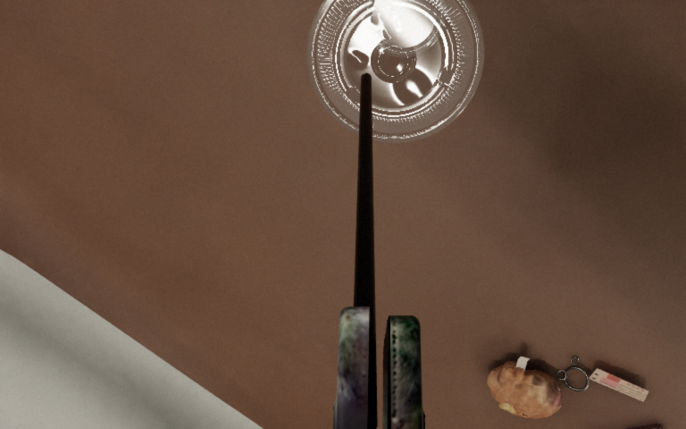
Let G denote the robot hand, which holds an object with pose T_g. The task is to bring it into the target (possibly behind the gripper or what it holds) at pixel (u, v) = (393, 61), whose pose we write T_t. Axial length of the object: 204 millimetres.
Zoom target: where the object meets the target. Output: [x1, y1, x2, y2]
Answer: [160, 0, 520, 360]
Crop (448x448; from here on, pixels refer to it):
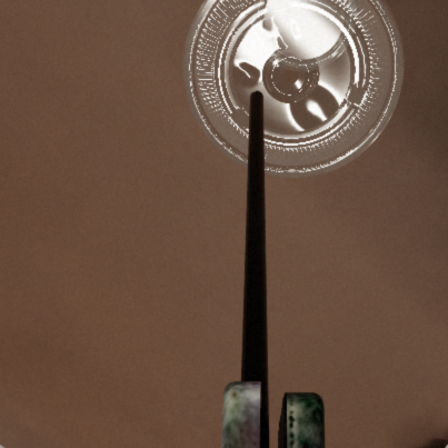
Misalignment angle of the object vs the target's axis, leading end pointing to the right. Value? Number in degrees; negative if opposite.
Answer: -7
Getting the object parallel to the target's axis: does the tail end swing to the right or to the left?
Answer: Left
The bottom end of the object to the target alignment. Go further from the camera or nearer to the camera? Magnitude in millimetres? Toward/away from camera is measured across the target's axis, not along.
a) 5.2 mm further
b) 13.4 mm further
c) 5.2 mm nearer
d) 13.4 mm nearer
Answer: c
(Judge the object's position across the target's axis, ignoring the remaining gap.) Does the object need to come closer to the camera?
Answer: Yes.
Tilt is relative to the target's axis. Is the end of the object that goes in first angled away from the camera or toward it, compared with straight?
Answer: toward
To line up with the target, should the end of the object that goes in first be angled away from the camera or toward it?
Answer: away
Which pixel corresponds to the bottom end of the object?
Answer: (256, 97)
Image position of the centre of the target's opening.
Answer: (290, 77)
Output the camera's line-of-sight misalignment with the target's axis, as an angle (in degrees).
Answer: 15 degrees
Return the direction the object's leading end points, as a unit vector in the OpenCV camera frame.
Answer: [0.04, -0.57, 0.82]
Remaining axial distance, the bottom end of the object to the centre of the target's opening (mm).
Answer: 26.3 mm
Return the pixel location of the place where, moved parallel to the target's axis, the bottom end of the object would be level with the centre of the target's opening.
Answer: (262, 80)
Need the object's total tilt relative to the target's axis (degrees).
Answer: 7 degrees
